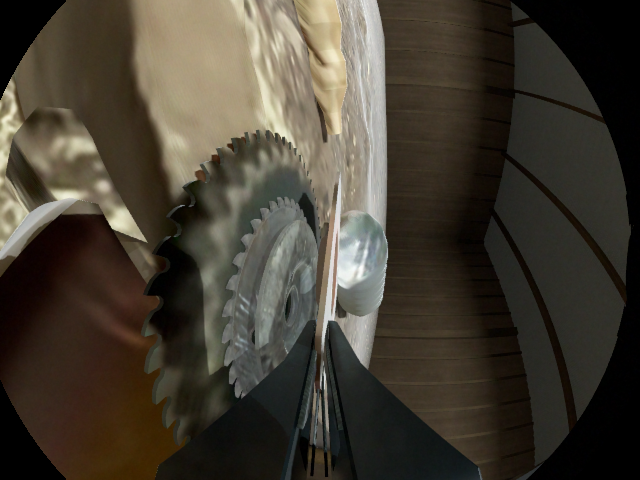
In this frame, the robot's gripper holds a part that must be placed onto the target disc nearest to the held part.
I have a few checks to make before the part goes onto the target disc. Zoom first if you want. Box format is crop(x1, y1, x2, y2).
crop(60, 150, 390, 480)
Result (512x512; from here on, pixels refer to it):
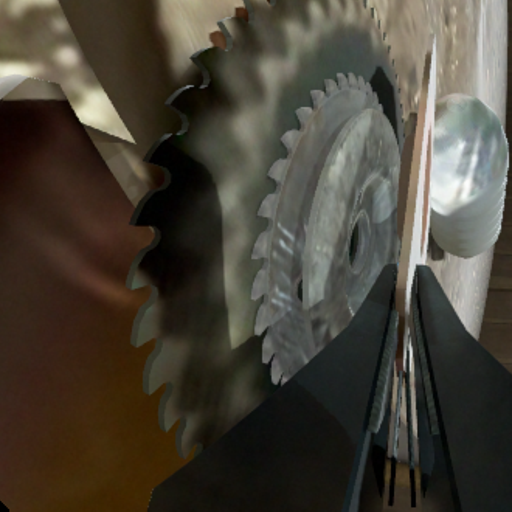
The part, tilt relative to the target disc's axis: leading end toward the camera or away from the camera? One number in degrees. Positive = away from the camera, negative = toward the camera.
-7
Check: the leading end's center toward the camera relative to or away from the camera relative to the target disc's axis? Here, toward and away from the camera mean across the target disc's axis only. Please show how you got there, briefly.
Leading end at [404, 188], target disc at [374, 239]
Gap along the axis ≈ 5.3 mm
Pushed straight on, it lands at [390, 187]
Its miss has a component of 10.6 px away from the camera
Scale that way ≈ 0.79 px/mm
Offset = 10.6 / 0.79 = 13.4 mm
Answer: Away
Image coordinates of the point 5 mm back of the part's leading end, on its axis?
[417, 189]
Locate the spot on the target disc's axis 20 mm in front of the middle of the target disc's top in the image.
[434, 245]
